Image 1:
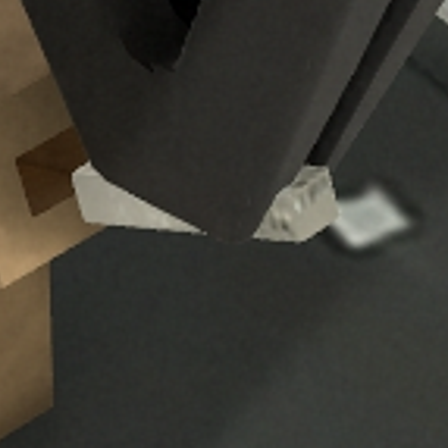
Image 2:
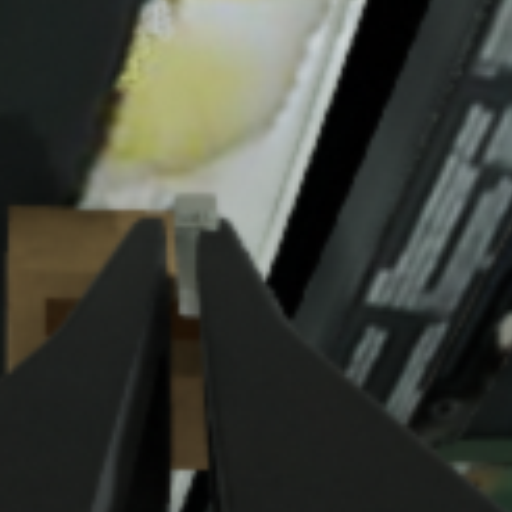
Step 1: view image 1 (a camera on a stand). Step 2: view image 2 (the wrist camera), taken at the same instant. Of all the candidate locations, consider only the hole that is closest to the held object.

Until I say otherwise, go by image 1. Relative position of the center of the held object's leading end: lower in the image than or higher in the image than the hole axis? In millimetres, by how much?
0.2 mm lower
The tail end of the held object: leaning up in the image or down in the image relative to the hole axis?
Up
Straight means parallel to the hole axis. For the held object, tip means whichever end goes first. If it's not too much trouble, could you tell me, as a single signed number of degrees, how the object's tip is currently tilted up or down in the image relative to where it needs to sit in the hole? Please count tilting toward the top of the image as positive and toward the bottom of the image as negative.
-5°
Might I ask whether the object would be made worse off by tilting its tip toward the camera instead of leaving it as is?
Yes
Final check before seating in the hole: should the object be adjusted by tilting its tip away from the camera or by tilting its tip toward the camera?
It should be adjusted by tilting its tip 8° away from the camera.
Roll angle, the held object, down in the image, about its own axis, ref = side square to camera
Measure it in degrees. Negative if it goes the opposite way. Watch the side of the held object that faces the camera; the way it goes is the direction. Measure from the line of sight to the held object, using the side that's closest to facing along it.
30
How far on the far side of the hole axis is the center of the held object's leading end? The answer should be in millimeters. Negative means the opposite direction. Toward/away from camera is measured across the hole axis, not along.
0.2
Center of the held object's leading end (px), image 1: (98, 182)
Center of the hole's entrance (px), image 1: (57, 169)
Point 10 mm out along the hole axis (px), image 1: (139, 188)
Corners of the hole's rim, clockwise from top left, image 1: (14, 159), (81, 120), (99, 179), (32, 218)
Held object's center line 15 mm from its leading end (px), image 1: (248, 198)
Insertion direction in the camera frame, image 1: [-0.65, -0.19, 0.74]
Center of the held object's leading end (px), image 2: (203, 300)
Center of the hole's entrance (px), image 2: (199, 321)
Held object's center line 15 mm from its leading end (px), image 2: (198, 238)
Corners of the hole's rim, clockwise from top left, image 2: (170, 301), (226, 303), (228, 340), (171, 340)
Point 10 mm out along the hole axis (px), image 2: (210, 283)
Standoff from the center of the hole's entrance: 4.9 mm
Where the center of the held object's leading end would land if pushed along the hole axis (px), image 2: (198, 318)
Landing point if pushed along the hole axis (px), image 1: (58, 173)
